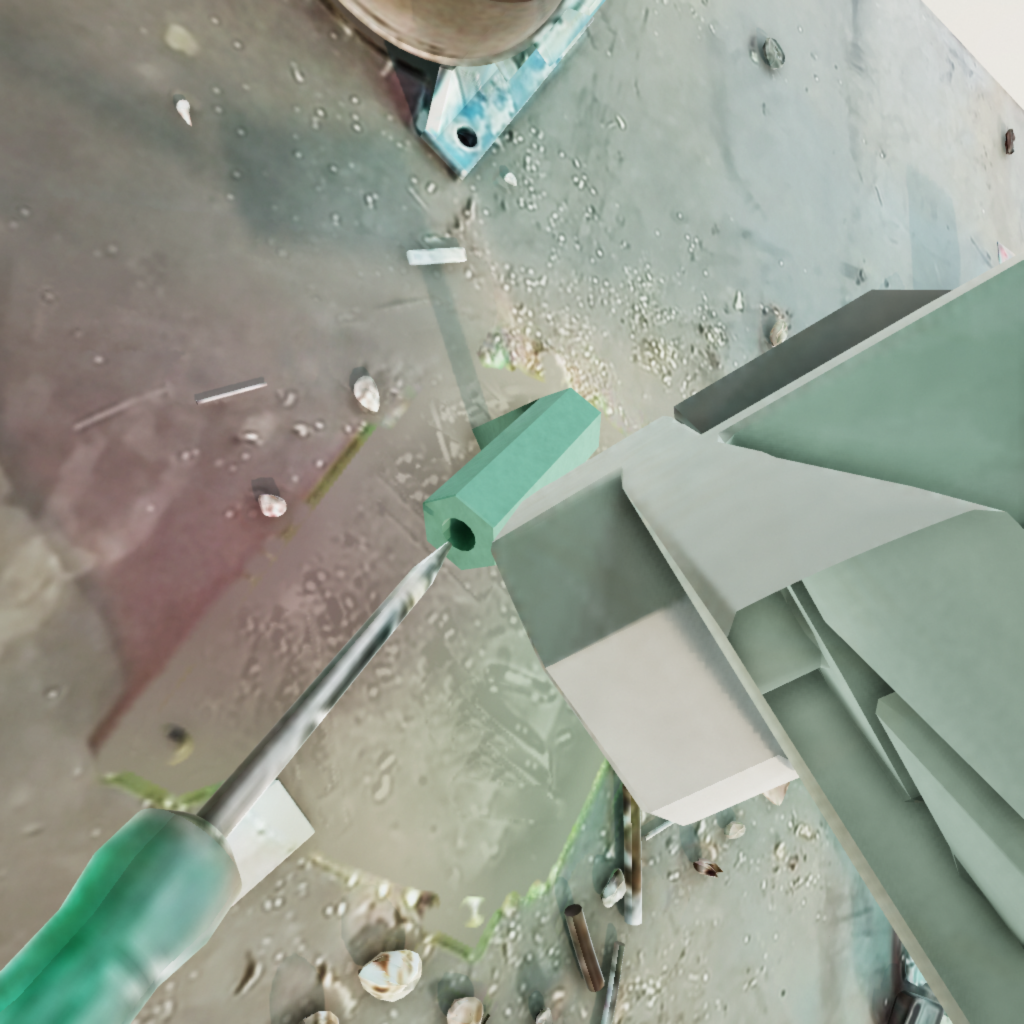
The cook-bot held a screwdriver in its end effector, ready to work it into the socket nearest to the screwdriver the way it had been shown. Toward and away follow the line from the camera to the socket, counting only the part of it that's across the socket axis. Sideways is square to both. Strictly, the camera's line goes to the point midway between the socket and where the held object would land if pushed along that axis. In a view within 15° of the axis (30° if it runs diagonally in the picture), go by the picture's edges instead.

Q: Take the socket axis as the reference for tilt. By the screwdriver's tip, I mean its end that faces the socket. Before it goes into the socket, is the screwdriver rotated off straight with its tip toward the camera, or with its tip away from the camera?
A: It's rotated with its tip away from the camera.
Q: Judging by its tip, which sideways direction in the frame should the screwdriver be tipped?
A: Right
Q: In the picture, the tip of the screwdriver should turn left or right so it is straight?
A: right
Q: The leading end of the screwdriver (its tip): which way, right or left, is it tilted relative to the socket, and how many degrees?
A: Left, 3°
